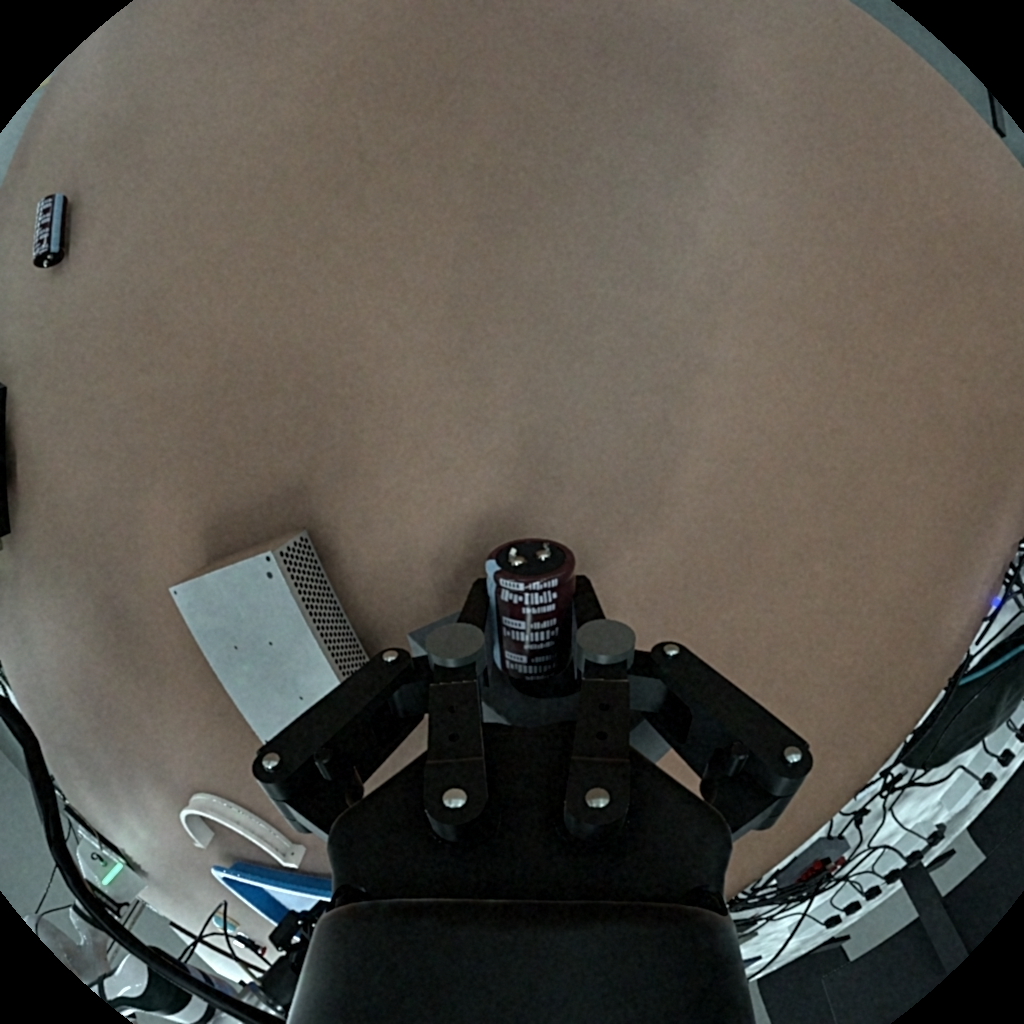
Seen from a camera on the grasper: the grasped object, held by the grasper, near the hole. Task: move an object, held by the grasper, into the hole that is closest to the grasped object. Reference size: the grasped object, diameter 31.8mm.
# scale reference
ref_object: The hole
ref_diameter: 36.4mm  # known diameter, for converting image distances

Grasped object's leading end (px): (533, 655)
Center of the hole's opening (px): (553, 669)
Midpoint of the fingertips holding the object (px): (532, 600)
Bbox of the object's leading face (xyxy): [494, 631, 572, 682]
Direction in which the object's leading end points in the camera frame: [0.05, 0.92, 0.40]
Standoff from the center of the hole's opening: 5 mm
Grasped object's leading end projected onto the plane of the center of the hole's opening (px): (535, 664)

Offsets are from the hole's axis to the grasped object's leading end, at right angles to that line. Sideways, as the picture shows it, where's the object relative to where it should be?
Too far left

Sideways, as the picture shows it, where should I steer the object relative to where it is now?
Further right

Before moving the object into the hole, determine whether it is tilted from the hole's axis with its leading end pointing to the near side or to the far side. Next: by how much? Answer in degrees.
Far side, 8 degrees

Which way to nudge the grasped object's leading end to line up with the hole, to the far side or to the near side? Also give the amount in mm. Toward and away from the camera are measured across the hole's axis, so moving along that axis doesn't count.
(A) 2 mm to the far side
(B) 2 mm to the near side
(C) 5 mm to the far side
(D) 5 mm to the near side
D

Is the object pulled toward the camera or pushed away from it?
pushed

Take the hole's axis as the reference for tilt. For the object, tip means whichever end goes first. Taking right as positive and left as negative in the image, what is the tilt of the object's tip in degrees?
-6°

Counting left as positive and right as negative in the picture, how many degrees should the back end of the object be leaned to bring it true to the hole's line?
6°
